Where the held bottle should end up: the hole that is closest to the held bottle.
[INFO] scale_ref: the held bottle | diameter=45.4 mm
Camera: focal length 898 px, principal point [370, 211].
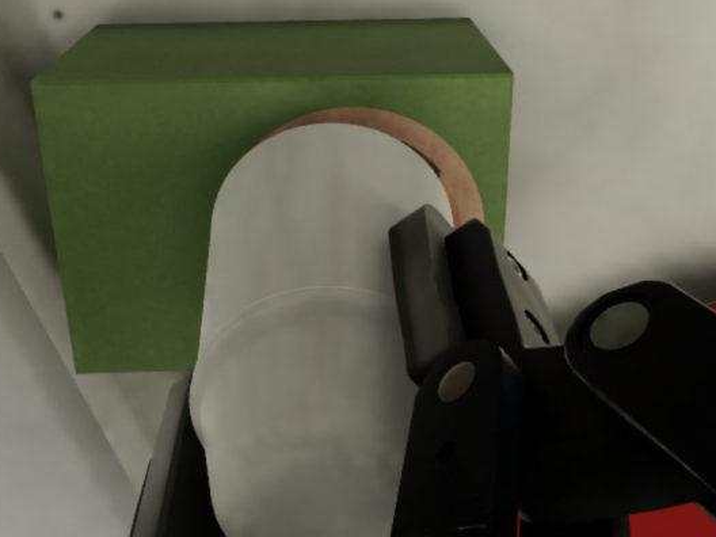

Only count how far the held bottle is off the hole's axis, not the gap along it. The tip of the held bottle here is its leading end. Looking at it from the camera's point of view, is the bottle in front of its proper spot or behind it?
front
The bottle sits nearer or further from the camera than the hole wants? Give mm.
Nearer, 9.2 mm.
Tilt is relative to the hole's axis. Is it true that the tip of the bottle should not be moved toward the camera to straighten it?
Yes
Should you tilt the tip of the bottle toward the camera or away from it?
away
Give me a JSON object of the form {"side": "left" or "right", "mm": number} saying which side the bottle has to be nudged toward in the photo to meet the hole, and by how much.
{"side": "right", "mm": 3.8}
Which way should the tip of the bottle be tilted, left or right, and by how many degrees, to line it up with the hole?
Left, 1.7 degrees
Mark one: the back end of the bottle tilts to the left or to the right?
left
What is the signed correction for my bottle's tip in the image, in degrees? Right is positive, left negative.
-1.7°
